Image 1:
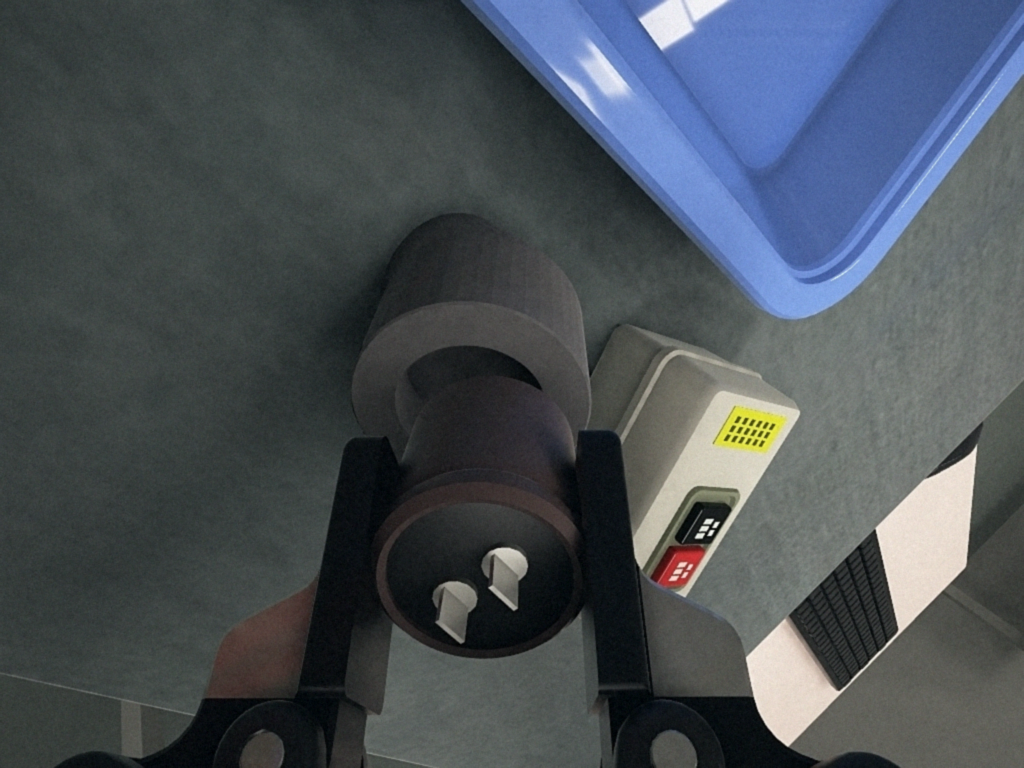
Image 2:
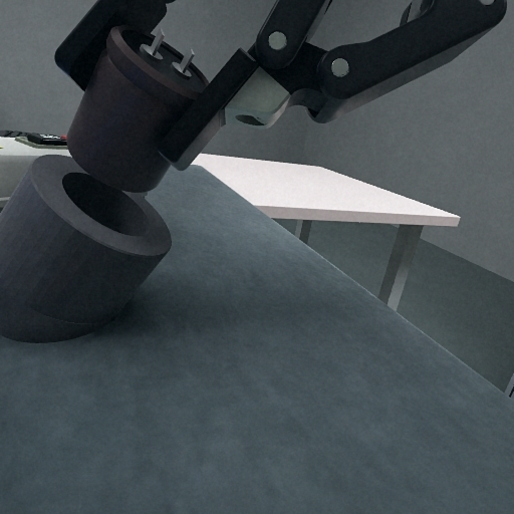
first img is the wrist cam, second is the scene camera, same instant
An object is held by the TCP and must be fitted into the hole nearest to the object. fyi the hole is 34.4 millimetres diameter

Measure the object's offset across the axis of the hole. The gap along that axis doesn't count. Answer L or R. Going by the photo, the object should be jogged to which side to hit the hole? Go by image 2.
R
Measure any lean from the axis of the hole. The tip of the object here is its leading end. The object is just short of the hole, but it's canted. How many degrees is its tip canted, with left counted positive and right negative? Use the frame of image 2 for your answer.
-5.2°
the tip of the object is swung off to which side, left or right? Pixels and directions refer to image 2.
right
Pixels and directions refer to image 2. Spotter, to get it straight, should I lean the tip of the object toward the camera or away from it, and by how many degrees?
Toward the camera, 11.9°
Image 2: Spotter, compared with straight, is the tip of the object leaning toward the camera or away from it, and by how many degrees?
Away from the camera, 11.9°
